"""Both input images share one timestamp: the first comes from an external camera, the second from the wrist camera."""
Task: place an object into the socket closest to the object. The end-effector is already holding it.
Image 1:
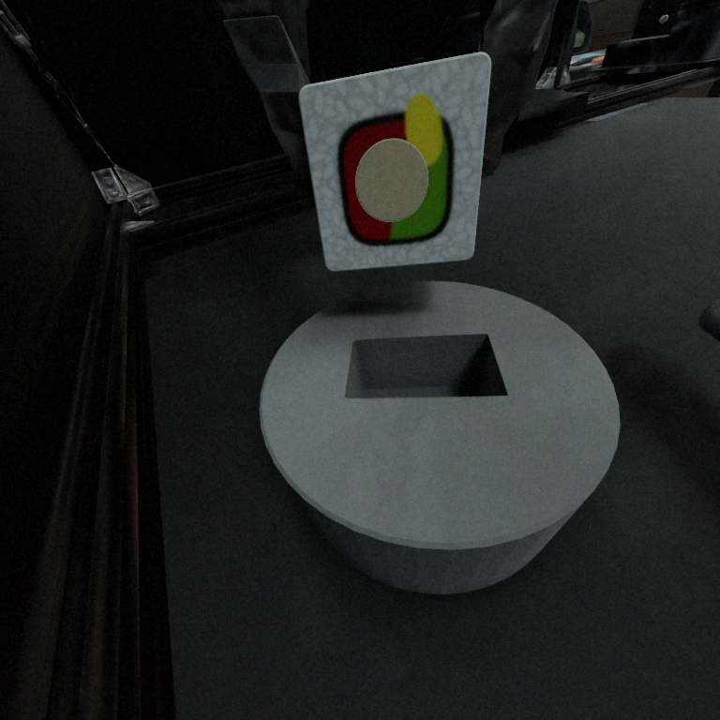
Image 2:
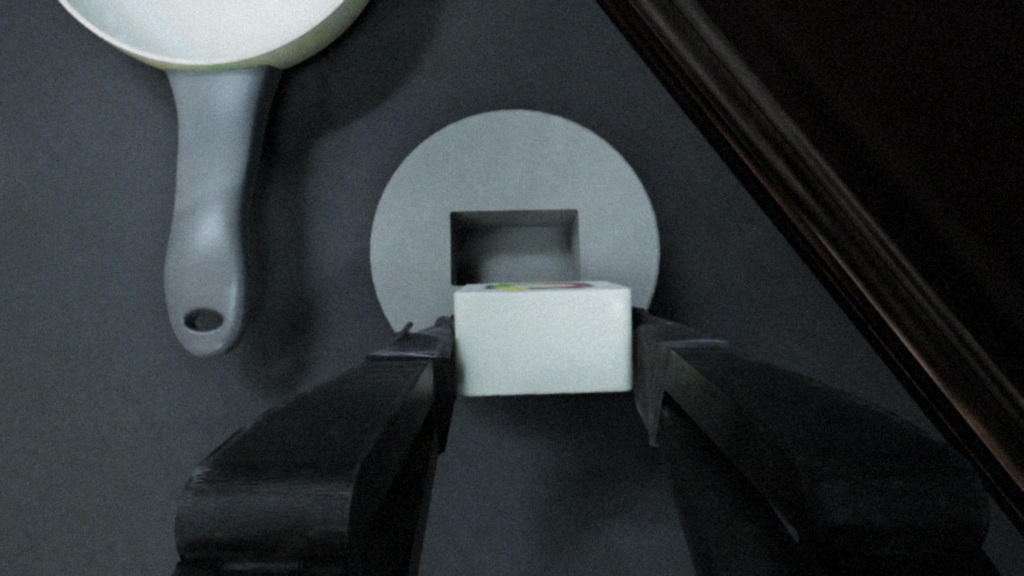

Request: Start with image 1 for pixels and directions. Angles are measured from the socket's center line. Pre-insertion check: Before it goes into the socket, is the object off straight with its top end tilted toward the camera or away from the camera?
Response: Its top end is tilted 11° away from the camera.
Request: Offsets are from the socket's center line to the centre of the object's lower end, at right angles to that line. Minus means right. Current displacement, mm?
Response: 5.3 mm
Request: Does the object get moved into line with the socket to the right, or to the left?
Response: right
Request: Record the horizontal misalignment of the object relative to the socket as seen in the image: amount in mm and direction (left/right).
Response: 5.3 mm left
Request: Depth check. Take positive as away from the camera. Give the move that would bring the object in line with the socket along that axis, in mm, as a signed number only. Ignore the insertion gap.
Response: -23.7
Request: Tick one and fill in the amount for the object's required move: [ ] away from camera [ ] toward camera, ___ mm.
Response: Toward camera, 23.7 mm
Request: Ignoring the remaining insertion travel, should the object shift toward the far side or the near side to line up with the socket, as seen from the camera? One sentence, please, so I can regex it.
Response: It should shift toward the near side.
